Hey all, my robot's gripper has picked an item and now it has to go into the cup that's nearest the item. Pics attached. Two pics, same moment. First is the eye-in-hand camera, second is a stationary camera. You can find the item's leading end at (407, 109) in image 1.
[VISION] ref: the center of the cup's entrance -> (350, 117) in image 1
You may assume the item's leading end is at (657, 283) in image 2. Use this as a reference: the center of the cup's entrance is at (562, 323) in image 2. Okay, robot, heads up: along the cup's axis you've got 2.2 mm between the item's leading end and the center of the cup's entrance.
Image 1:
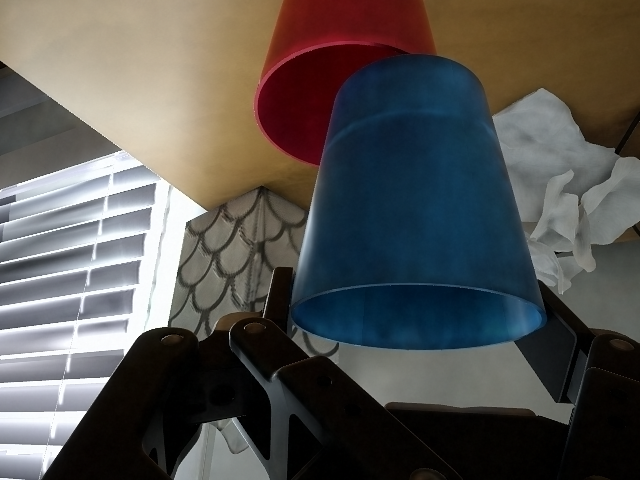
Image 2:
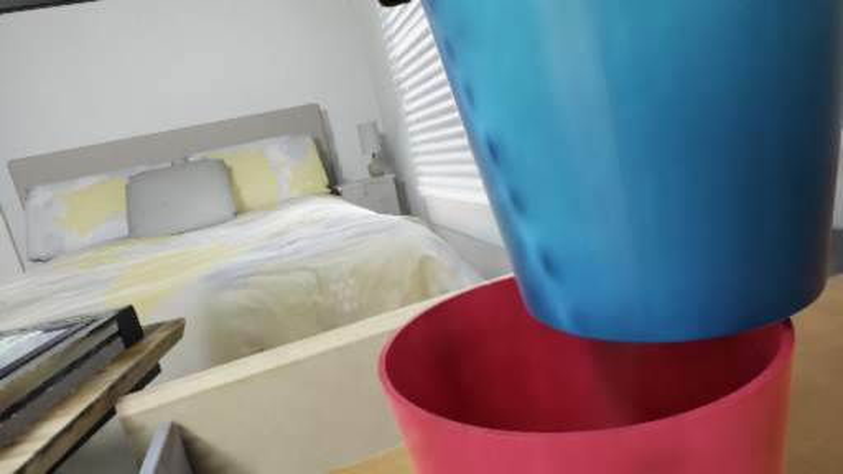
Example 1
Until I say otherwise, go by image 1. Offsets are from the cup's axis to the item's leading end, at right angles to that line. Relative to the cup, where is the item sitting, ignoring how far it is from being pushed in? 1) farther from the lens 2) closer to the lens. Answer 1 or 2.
2

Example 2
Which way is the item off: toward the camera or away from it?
Toward the camera, 6 mm.

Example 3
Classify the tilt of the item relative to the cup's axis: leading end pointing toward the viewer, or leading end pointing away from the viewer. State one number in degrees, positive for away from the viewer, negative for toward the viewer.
-1

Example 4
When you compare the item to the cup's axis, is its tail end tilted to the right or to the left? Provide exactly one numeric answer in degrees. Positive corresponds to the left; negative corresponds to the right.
1

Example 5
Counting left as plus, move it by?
22 mm

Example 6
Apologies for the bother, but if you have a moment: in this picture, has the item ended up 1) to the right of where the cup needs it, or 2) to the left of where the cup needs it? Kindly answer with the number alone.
1

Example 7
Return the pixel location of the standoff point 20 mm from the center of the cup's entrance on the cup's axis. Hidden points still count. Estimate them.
(349, 159)

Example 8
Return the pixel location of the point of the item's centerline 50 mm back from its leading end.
(409, 227)

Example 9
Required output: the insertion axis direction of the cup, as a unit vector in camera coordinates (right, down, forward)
[0.04, -0.90, 0.42]

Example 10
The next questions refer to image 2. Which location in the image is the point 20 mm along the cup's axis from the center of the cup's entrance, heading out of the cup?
(546, 229)

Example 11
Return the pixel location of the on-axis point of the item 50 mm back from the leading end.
(622, 40)

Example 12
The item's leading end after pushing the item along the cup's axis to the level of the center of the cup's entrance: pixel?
(658, 292)

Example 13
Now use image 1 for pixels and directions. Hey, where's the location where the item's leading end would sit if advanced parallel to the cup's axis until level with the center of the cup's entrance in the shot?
(407, 105)

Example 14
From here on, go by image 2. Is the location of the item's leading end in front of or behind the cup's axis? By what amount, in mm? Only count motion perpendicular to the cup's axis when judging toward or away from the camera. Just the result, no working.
behind, 12 mm
